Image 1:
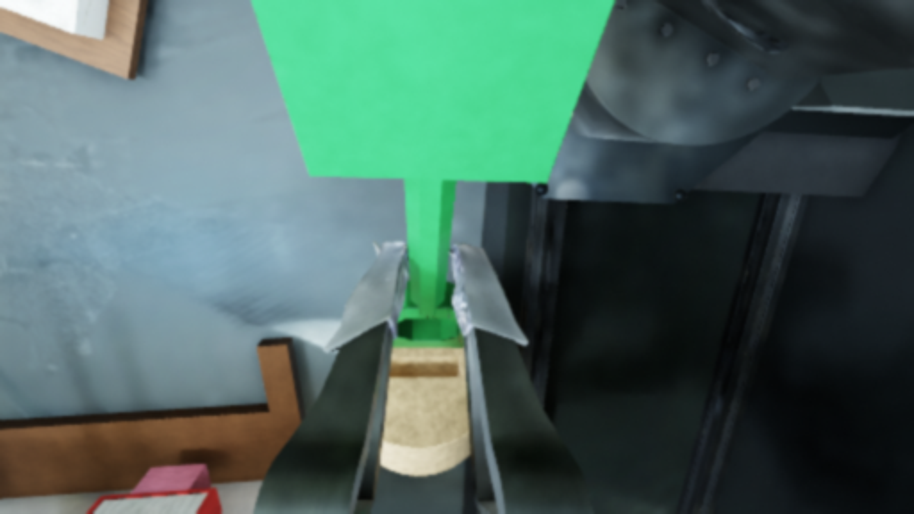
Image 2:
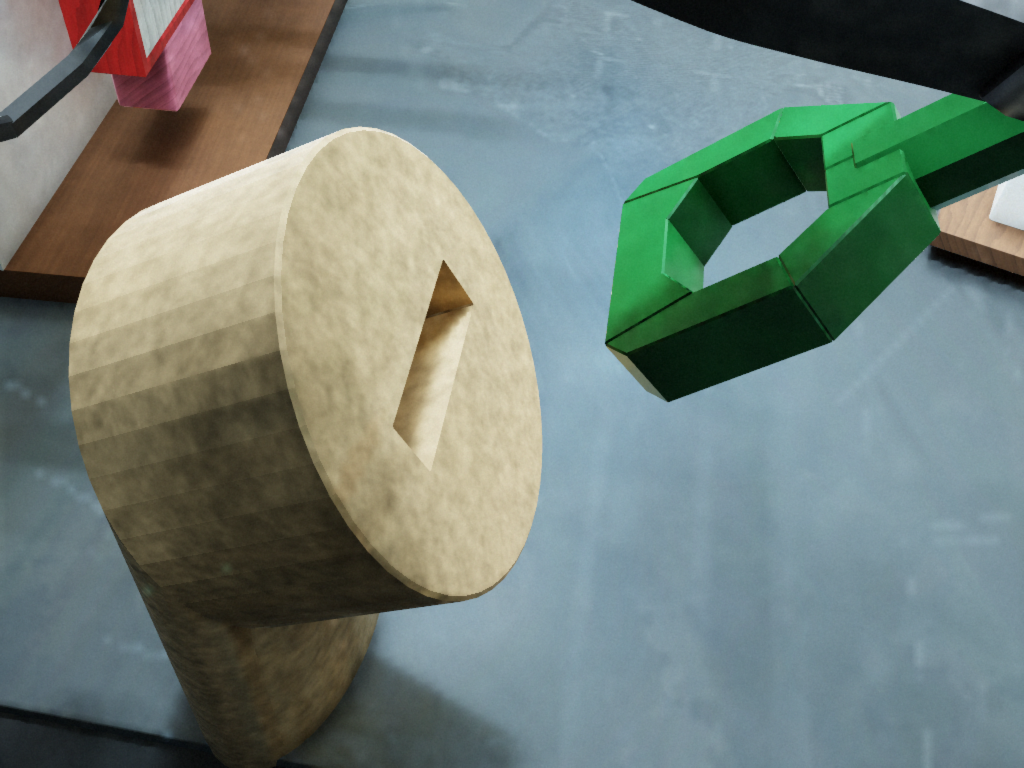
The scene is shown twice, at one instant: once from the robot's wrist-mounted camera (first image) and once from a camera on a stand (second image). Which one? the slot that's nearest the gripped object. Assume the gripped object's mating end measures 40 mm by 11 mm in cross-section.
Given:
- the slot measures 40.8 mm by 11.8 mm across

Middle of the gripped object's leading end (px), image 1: (426, 336)
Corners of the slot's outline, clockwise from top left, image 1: (382, 356), (459, 356), (460, 377), (380, 377)
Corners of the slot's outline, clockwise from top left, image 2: (443, 258), (473, 303), (430, 472), (392, 426)
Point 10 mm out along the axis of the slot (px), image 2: (487, 346)
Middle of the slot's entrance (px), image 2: (437, 359)
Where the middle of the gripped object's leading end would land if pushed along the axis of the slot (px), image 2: (418, 350)

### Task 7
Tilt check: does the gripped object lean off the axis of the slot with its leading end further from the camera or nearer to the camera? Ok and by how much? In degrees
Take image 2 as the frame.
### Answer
7° further

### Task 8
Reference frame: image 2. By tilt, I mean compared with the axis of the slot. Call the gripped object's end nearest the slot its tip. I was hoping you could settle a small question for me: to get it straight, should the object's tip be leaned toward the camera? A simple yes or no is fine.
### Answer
Yes

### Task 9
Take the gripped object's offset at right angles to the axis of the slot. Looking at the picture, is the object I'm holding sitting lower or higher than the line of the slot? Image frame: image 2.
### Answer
higher

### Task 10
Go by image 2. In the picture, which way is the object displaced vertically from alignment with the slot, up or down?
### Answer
Up
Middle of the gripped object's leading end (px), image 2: (633, 292)

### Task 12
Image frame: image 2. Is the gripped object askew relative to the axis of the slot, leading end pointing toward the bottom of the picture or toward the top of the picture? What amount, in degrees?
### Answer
8° down

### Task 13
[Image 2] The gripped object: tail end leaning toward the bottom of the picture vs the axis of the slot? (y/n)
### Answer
No
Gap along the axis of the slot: 38.8 mm
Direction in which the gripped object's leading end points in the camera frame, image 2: [-0.78, 0.33, 0.54]

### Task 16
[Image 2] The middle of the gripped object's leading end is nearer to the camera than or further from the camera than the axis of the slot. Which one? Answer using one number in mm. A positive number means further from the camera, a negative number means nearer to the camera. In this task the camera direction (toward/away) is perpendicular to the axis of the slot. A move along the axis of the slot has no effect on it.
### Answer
-5.5
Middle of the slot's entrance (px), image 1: (421, 366)
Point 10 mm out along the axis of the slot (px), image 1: (421, 357)
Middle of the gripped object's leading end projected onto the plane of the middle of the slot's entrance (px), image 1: (426, 376)
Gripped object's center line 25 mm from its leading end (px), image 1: (427, 313)
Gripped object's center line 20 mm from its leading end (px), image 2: (753, 239)

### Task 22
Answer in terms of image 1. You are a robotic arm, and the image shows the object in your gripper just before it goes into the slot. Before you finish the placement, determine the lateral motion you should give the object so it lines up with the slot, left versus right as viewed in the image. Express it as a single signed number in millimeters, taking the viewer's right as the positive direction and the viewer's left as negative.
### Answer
-2.8 mm
